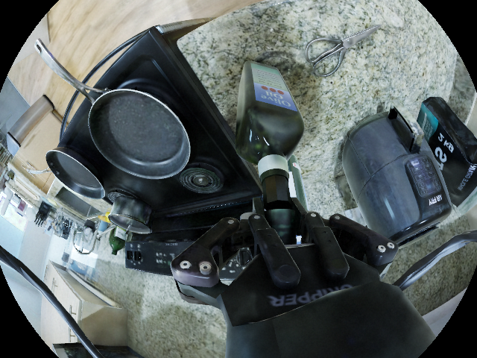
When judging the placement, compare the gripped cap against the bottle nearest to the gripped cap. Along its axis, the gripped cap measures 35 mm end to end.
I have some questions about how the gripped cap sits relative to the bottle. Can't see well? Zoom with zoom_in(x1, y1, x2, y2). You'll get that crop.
zoom_in(230, 160, 330, 260)
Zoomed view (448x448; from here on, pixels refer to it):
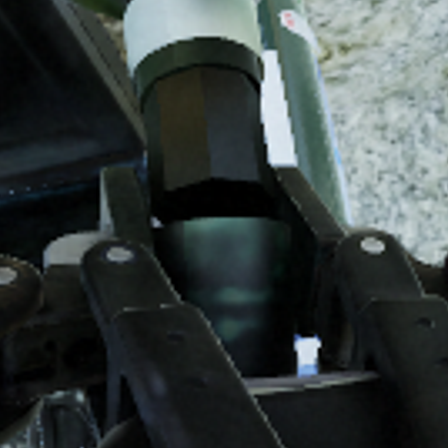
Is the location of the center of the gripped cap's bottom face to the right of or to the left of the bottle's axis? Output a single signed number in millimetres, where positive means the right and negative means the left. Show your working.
Leading end at [213, 235], bottle at [213, 208]
Gap along the axis ≈ 5.8 mm
Pushed straight on, it lands at [210, 209]
Its miss has a component of 2.6 px to the left
Scale that way ≈ 4.95 px/mm
Offset = 2.6 / 4.95 = 0.5 mm
Answer: -0.5
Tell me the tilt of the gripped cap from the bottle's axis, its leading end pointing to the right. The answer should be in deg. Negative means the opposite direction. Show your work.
Leading end at [213, 235]
10 mm back along its center line: [215, 285]
If it were straight, that would be at [217, 282]
The difference has a component of 2.2 px to the left
At about 5.16 px/mm, that's 2.2 / 5.16 = 0.4 mm
Its tail end leans asin(0.4 / 10) = 2° that way, so its leading end points to the right
Answer: 2
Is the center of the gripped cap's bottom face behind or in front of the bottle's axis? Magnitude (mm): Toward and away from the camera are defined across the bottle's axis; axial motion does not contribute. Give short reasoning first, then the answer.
Leading end at [213, 235], bottle at [213, 208]
Gap along the axis ≈ 5.8 mm
Pushed straight on, it lands at [210, 209]
Its miss has a component of 0.8 px away from the viewer
Scale that way ≈ 2.25 px/mm
Offset = 0.8 / 2.25 = 0.4 mm
Answer: 0.4 mm behind
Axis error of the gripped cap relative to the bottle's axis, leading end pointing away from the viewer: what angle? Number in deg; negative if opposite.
-13
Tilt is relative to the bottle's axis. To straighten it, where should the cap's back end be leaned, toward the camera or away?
It should be leaned toward the camera.
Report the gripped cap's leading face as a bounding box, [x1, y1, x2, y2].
[135, 216, 289, 250]
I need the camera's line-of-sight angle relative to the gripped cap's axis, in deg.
78
